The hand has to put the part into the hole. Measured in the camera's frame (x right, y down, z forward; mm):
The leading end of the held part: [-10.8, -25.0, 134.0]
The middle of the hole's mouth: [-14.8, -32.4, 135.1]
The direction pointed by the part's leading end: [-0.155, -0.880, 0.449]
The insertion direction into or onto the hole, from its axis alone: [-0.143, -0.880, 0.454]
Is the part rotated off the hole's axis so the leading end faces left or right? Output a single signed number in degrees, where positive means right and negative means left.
-1
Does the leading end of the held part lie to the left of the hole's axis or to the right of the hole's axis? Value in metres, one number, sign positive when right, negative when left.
0.0030
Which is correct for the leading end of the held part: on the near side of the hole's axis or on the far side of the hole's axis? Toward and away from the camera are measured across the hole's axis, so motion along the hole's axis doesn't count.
Far side
